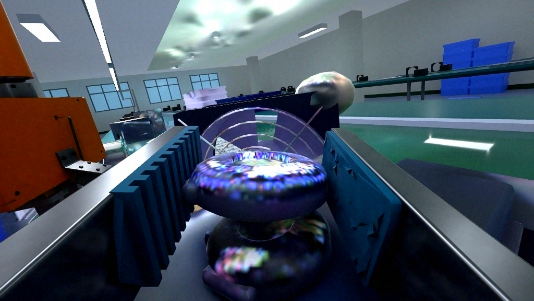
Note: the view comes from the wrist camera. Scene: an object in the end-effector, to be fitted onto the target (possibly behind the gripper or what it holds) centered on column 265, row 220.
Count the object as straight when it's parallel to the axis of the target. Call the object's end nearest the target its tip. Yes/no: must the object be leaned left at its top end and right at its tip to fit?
yes
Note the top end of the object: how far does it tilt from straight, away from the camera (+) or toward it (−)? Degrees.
4.6°
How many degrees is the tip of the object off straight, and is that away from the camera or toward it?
4.6°, toward the camera
